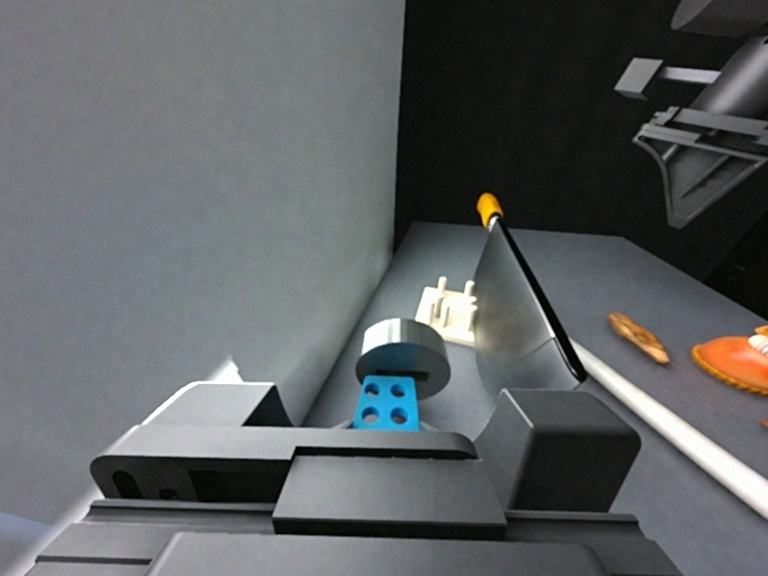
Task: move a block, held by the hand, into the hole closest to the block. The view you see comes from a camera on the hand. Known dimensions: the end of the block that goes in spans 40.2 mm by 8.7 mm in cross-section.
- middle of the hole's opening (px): [402, 375]

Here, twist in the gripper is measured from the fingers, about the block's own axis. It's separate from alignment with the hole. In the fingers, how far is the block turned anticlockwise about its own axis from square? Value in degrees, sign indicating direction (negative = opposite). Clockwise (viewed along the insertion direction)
2

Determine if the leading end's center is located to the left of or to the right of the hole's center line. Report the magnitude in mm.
10.6 mm left
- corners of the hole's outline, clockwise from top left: [374, 369], [430, 371], [429, 381], [375, 379]
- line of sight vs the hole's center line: 55 degrees
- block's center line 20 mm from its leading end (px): [388, 401]
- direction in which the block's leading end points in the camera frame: [0.06, -0.42, 0.90]
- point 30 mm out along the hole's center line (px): [402, 413]

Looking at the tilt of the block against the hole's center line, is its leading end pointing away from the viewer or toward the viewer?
away

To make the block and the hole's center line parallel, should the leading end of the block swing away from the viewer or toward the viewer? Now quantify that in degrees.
8 degrees toward
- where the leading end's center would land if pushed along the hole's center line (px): [389, 374]
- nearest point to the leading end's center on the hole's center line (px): [402, 380]
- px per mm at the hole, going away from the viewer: 0.8

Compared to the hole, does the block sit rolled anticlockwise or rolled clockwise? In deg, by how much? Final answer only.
1 degree anticlockwise
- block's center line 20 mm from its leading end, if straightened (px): [388, 404]
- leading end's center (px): [389, 379]
